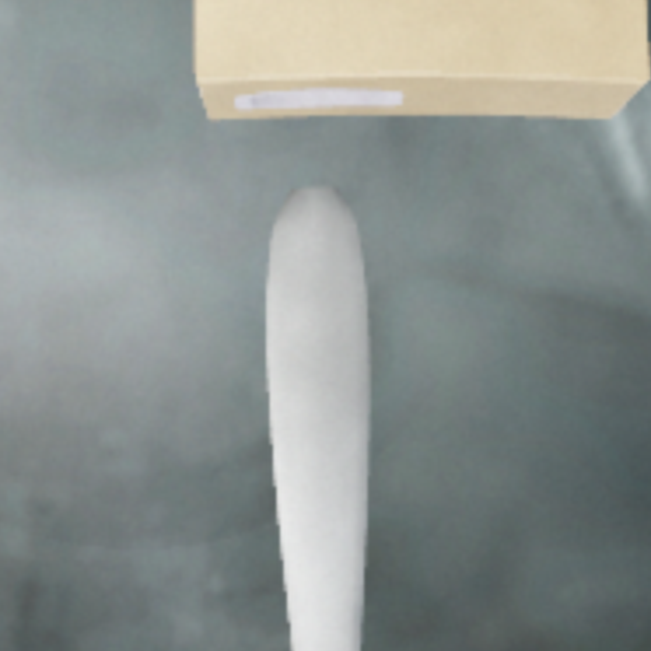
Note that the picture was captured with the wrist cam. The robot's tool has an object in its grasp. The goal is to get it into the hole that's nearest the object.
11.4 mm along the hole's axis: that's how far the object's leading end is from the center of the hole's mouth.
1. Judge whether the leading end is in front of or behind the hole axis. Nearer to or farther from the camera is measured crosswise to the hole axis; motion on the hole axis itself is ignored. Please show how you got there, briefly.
Leading end at (314, 187), hole at (318, 98)
Gap along the axis ≈ 11.4 mm
Pushed straight in, it lands at (311, 88)
Its miss has a component of 10.1 px toward the viewer
Scale that way ≈ 2.33 px/mm
Offset = 10.1 / 2.33 = 4.3 mm
Final answer: in front

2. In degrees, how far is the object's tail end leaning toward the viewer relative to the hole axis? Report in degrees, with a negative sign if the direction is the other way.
-5

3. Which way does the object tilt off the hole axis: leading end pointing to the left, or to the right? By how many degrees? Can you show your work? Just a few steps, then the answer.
Leading end at (314, 187)
50 mm back along its center line: (324, 638)
If it were straight, that would be at (327, 645)
The difference has a component of 2.3 px to the left
At about 9.04 px/mm, that's 2.3 / 9.04 = 0.3 mm
Its tail end leans asin(0.3 / 50) = 0° that way
Final answer: 0 degrees
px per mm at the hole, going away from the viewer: 2.3
